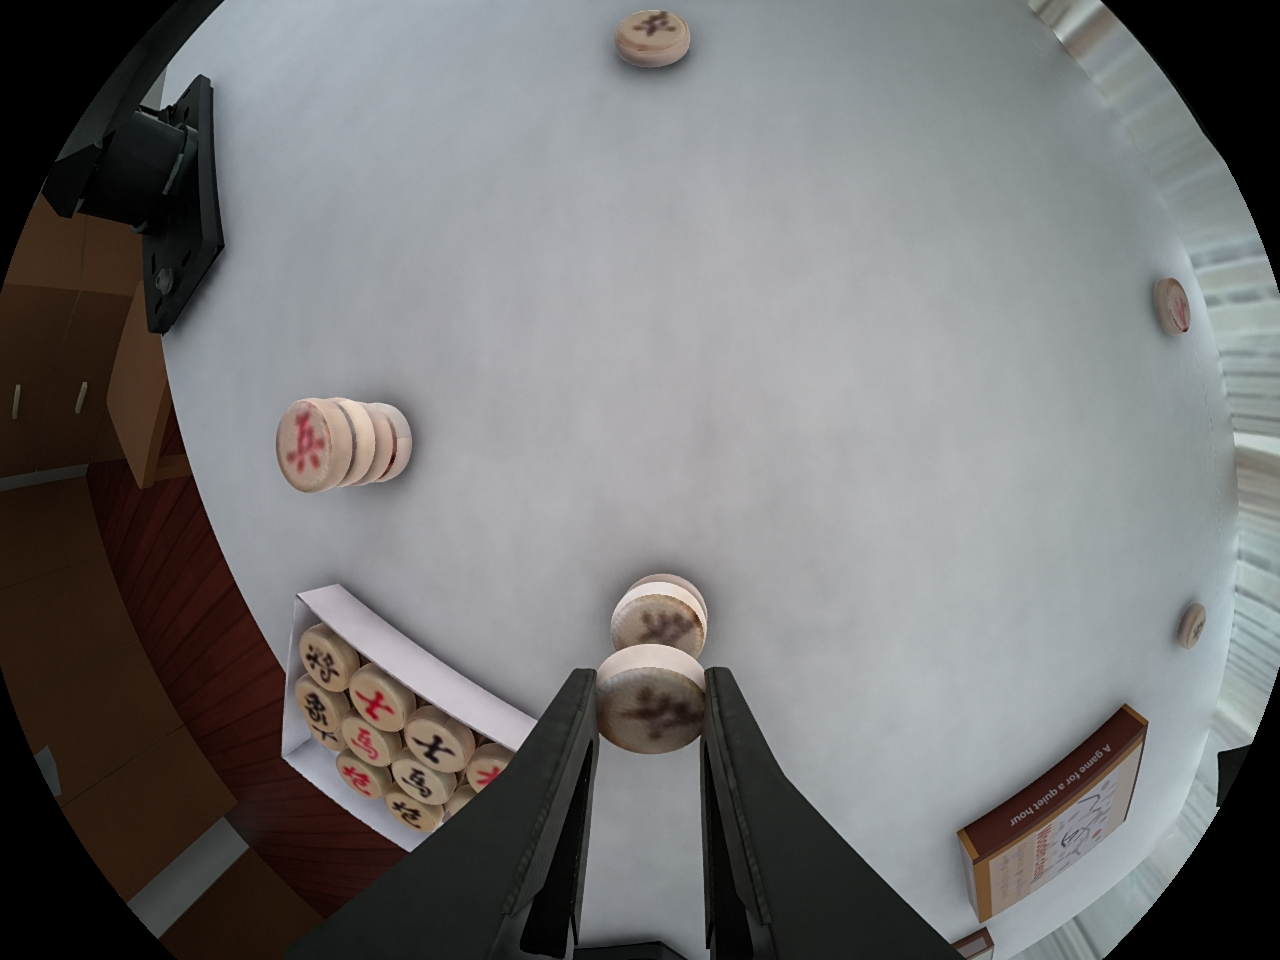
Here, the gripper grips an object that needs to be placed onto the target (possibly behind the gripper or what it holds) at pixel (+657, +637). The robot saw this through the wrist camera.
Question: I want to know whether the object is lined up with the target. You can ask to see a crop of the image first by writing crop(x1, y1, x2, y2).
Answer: crop(530, 520, 770, 760)
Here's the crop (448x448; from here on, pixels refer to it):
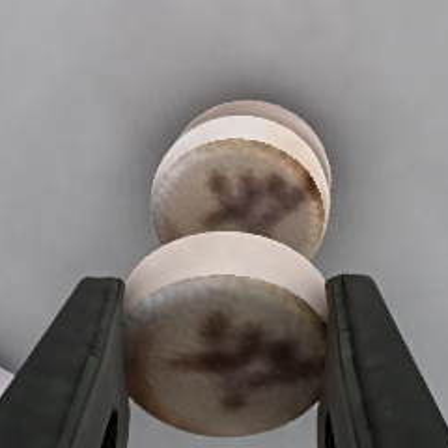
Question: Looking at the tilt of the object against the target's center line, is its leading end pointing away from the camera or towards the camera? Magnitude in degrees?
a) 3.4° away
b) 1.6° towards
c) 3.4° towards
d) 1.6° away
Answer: c
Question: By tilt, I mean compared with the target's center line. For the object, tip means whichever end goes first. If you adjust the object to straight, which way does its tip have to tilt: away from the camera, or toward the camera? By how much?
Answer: Away from the camera, 3.4 degrees
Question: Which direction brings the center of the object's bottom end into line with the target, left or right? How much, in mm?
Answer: Left, 0.4 mm
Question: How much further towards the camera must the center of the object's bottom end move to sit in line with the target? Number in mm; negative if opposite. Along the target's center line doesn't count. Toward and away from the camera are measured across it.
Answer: 1.7
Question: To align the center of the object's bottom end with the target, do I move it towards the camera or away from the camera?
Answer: Towards
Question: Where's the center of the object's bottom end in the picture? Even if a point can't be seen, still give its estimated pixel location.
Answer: (226, 313)
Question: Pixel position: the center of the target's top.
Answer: (237, 219)
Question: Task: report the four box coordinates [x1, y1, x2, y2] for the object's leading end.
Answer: [119, 225, 332, 390]
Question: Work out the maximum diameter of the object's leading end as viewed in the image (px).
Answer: 214 px
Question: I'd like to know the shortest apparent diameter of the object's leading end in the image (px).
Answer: 165 px
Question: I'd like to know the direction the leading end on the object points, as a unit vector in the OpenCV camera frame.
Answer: [0.05, -0.20, 0.98]
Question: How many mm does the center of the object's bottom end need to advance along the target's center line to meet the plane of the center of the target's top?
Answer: 22.7 mm
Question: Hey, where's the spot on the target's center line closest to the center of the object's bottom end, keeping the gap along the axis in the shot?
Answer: (224, 302)
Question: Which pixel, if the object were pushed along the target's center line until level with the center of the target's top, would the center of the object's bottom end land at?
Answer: (239, 229)
